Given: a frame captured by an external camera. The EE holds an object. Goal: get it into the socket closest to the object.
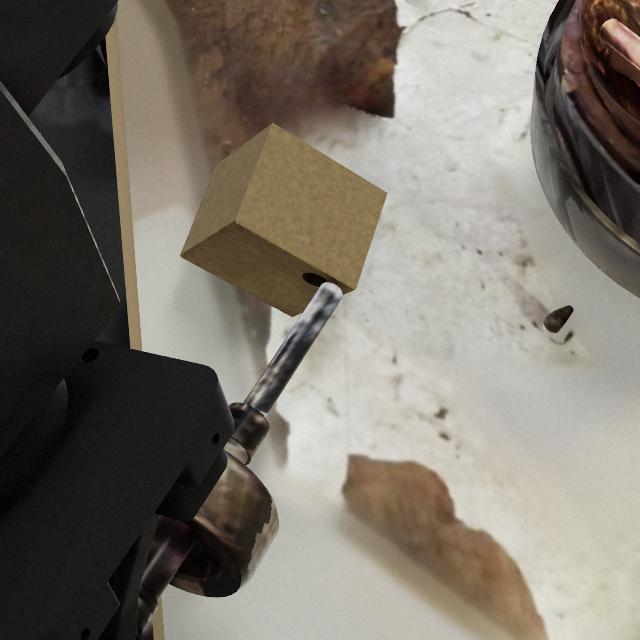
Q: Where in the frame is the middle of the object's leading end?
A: (332, 289)
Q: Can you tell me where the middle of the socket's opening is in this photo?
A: (315, 279)
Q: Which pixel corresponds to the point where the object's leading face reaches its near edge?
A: (336, 282)
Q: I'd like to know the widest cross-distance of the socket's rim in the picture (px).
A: 27 px
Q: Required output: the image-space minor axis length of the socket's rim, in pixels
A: 11 px
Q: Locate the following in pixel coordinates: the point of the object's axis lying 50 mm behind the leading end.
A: (260, 401)
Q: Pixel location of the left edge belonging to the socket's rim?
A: (302, 275)
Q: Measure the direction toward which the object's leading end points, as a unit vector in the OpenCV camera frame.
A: [0.43, -0.67, 0.60]
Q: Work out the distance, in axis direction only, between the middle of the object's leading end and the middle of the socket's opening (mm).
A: 2 mm
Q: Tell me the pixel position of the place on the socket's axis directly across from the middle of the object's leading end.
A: (313, 285)
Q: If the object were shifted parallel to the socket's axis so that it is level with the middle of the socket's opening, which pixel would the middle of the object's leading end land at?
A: (334, 284)
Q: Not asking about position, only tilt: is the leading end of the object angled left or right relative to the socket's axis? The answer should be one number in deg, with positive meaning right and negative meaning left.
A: 11
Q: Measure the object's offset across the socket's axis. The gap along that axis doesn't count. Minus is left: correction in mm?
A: -6 mm
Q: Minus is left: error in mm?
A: 6 mm
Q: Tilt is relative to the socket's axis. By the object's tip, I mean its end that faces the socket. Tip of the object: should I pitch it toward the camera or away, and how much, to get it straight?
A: Toward, 15°
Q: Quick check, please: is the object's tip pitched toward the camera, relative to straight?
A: No
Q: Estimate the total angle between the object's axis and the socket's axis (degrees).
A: 19°
